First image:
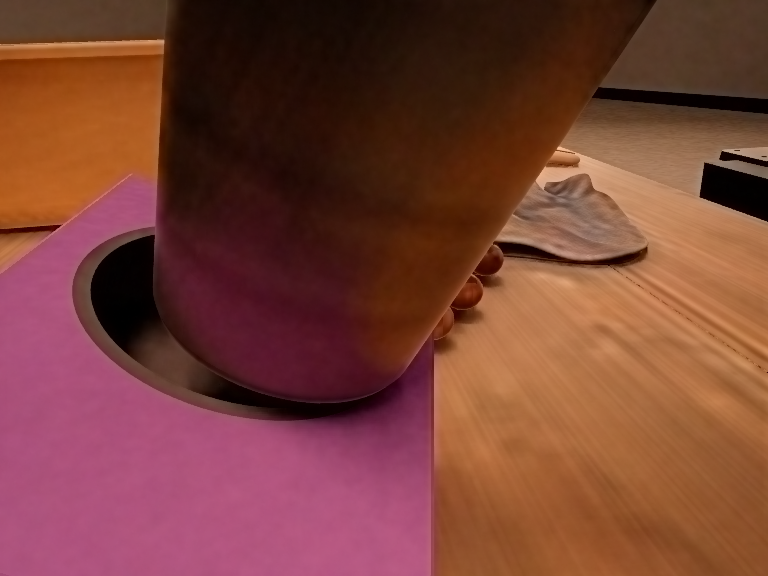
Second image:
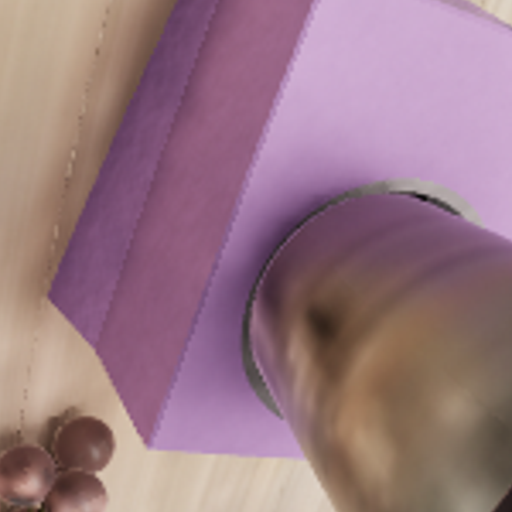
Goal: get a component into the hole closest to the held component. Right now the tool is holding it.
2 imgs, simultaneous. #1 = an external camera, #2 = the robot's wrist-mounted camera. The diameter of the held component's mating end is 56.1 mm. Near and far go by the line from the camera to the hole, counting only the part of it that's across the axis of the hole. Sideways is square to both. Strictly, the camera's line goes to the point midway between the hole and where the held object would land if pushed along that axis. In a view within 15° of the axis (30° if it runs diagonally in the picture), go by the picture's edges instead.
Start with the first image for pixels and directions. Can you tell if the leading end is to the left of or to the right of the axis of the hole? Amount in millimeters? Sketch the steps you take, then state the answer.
Leading end at x=286, y=318, hole at x=244, y=307
Gap along the axis ≈ 3.1 mm
Pushed straight in, it lands at x=281, y=330
Its miss has a component of 42.5 px to the right
Scale that way ≈ 5.04 px/mm
Offset = 42.5 / 5.04 = 8.4 mm
So: right, 8.4 mm
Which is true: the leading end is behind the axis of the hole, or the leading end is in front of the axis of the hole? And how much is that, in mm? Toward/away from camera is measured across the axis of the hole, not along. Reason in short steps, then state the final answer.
The first image: leading end at x=286, y=318, hole at x=244, y=307
The second image: leading end at x=355, y=299, hole at x=374, y=312
Let g be the gap along the axis, d the offset away from the first image's camera, and s the offset to the right in the first image
s ≈ 8.4 mm
In the first image it looks 0.3 mm out along the axis: 0.84 g + 0.55 d - 0.02 s = 0.3
In the second image it looks 1.0 mm across the axis (down is positive): 0.86 d + 0.52 s = 1.0
Solving: g = 3.1 mm, d = -3.9 mm
So: in front, 3.9 mm
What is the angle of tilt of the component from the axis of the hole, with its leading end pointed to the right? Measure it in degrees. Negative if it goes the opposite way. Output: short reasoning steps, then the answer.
Leading end at x=286, y=318
50 mm back along its center line: x=370, y=72
If it were straight, that would be at x=376, y=74
The difference has a component of 5.6 px to the left
At about 6.24 px/mm, that's 5.6 / 6.24 = 0.9 mm
Its tail end leans asin(0.9 / 50) = 1° that way, so its leading end points to the right
So: +1
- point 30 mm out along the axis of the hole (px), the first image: x=288, y=174
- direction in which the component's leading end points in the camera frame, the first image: [-0.34, 0.81, 0.47]
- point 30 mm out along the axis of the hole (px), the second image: x=448, y=382
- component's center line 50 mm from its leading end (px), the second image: x=494, y=427
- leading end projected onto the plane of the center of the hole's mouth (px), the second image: x=348, y=293
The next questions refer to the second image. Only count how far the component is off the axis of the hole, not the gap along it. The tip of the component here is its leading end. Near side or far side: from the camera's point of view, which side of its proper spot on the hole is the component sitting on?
Near side
